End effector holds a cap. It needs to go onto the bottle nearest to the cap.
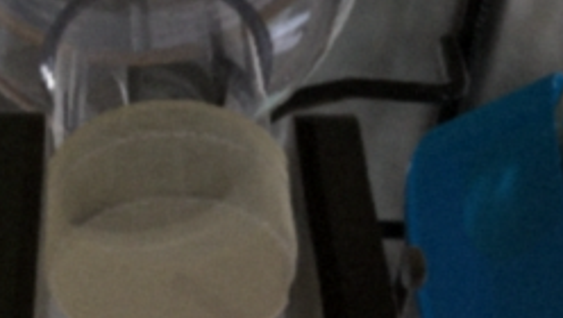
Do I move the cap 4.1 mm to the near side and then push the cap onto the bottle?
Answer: Not yet. Tilt the cap's tail end 5.5 degrees to the near side, pivoting on its leading end. Then make that move, and slide it straight on.
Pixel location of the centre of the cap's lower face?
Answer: [166, 190]
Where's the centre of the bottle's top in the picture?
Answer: [160, 125]
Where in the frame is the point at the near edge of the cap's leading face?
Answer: [159, 99]
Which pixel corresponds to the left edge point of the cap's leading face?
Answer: [44, 197]
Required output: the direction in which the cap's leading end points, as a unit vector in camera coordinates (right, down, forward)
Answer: [0.03, -0.66, 0.75]
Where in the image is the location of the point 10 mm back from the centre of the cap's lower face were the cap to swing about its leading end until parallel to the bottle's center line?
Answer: [172, 252]
